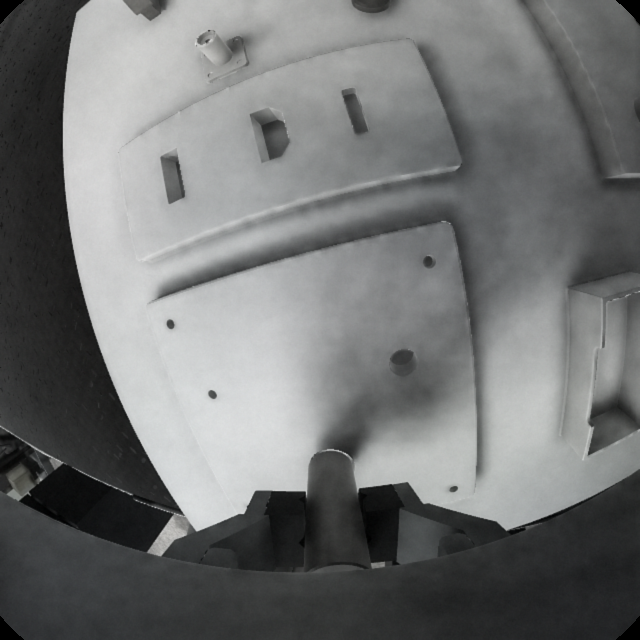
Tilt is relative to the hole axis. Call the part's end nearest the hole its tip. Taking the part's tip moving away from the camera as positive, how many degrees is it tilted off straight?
8°
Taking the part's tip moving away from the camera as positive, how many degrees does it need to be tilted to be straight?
-8°
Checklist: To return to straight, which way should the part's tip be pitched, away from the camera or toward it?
The tip should be pitched 8° toward the camera.
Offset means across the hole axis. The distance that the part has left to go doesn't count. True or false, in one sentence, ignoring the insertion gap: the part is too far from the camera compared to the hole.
False, it is not too far from the camera.
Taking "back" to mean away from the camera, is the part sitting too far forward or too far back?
too far forward
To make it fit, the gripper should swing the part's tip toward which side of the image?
Right
